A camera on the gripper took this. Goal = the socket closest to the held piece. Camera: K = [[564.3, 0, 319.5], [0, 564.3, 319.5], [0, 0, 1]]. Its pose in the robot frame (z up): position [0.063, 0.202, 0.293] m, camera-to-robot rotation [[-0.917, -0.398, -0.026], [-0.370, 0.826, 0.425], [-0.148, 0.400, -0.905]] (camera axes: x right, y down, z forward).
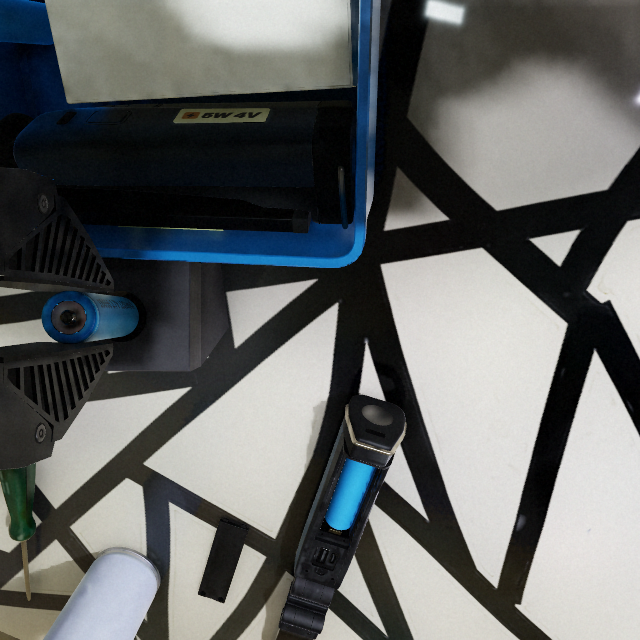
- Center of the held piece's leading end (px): (118, 316)
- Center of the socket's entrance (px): (120, 316)
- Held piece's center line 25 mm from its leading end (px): (103, 316)
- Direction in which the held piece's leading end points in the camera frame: [-0.10, -0.01, 0.99]
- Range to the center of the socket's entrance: 27.7 cm
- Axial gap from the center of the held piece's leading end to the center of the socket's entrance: 4.3 mm
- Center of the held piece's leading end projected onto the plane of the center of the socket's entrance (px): (121, 316)
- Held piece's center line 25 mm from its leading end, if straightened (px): (98, 316)
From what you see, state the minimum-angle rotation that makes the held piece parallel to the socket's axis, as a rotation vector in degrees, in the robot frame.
[-2, 4, 2]
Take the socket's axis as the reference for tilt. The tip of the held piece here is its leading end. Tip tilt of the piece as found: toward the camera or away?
As found, the tip is tilted 4° away from the camera.
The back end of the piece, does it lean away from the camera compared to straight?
No
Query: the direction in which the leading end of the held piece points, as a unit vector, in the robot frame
[0.07, 0.45, -0.89]
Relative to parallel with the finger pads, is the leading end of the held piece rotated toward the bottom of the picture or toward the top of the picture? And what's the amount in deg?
0°
